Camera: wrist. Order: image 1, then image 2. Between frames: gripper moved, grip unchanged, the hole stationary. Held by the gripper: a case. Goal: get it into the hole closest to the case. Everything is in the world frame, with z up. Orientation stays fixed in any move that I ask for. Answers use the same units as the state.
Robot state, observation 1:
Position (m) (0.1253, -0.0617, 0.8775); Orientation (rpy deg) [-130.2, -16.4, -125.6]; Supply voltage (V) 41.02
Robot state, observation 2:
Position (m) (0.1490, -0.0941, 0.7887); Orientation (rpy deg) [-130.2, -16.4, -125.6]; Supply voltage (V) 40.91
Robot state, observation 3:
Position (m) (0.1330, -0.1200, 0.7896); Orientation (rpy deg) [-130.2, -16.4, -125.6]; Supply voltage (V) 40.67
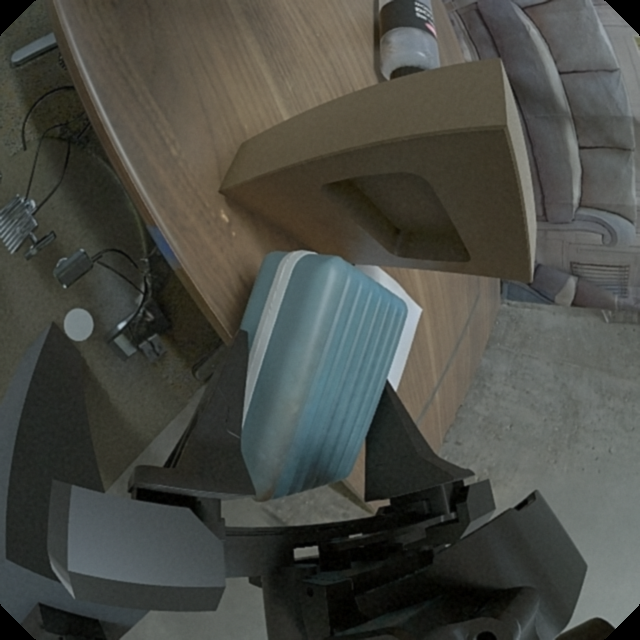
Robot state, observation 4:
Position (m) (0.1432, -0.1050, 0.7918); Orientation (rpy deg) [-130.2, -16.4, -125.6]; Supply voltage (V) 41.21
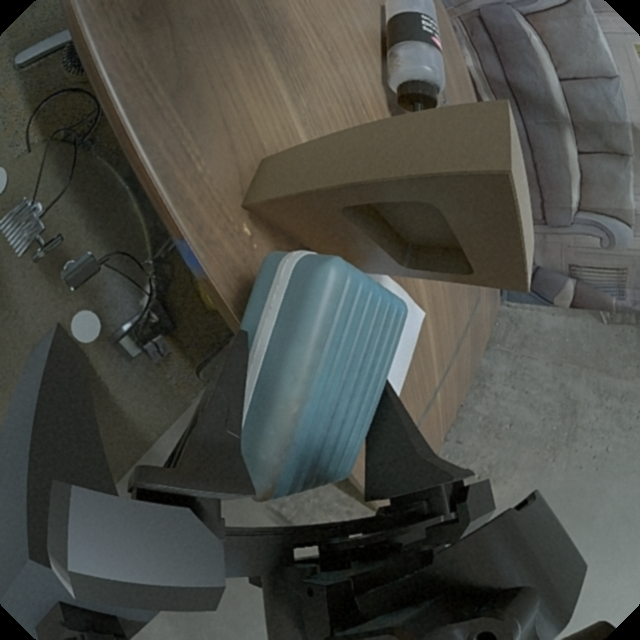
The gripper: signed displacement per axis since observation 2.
(-0.0058, -0.0109, 0.0031)
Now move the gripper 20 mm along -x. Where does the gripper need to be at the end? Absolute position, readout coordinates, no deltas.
(0.1232, -0.1050, 0.7918)
